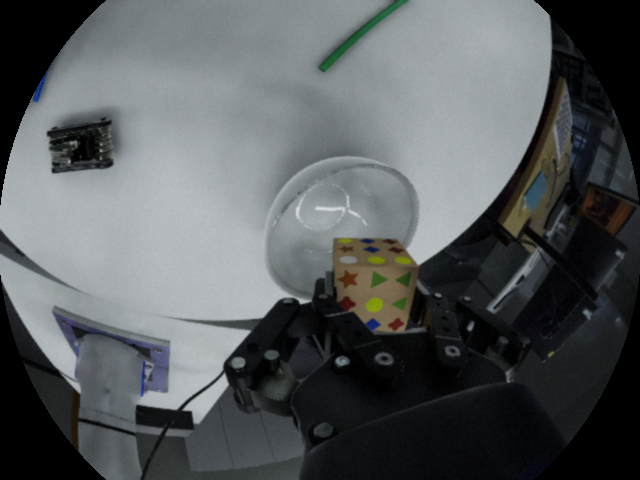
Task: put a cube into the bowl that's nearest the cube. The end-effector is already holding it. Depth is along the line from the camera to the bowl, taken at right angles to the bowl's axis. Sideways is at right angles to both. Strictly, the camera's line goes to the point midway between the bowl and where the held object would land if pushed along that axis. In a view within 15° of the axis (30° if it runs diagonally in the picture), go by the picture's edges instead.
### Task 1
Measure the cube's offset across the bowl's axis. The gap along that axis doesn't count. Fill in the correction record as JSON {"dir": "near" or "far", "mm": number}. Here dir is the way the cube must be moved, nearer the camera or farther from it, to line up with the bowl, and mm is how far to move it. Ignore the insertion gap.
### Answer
{"dir": "near", "mm": 9}
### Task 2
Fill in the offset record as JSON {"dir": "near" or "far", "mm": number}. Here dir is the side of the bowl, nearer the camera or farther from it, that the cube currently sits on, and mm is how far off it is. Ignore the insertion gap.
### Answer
{"dir": "far", "mm": 9}
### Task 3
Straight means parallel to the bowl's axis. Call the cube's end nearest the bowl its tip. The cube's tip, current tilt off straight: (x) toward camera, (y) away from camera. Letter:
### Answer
y
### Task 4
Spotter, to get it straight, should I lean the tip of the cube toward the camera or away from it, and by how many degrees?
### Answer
Toward the camera, 29°
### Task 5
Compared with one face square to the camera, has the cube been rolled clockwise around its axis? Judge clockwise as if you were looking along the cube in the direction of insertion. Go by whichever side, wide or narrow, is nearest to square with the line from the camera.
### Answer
Yes
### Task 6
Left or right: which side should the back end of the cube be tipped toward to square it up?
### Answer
Right
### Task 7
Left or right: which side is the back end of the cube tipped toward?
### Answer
Left
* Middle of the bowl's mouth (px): (351, 246)
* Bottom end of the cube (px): (362, 267)
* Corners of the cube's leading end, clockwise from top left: (332, 237), (396, 238), (388, 292), (331, 293)
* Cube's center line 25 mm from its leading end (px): (367, 281)
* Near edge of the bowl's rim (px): (308, 187)
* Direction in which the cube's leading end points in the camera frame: [0.04, -0.32, 0.95]
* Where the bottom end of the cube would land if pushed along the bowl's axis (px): (352, 252)
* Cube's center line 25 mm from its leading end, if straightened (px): (377, 288)
